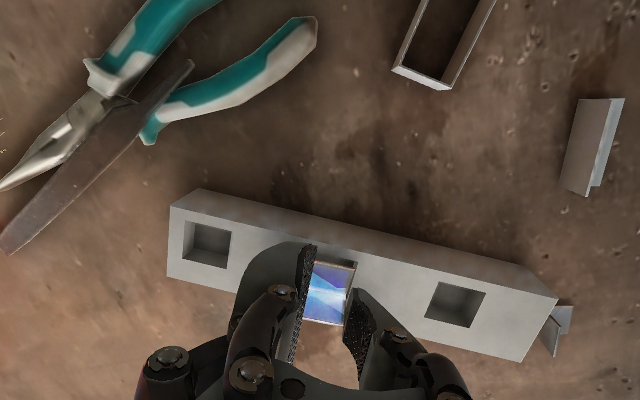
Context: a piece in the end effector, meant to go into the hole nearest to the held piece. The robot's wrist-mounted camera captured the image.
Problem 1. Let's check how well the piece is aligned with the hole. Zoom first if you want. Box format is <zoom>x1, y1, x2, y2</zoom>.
<zoom>280, 220, 380, 320</zoom>
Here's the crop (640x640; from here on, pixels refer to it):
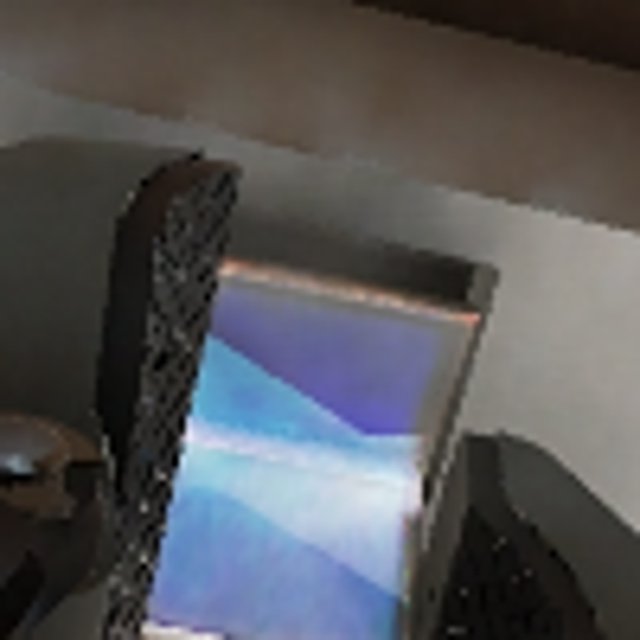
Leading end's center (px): [312, 371]
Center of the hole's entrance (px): [318, 353]
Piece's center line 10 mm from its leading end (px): [305, 469]
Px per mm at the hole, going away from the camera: 11.0
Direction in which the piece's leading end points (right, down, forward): [0.08, -0.48, 0.87]
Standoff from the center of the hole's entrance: 3 mm
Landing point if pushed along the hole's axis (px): [314, 352]
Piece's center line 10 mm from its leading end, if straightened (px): [304, 450]
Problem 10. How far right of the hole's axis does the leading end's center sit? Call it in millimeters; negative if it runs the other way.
0
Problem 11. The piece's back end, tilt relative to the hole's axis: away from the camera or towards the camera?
Away
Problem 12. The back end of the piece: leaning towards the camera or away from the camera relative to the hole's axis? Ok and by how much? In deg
Away, 9.8°
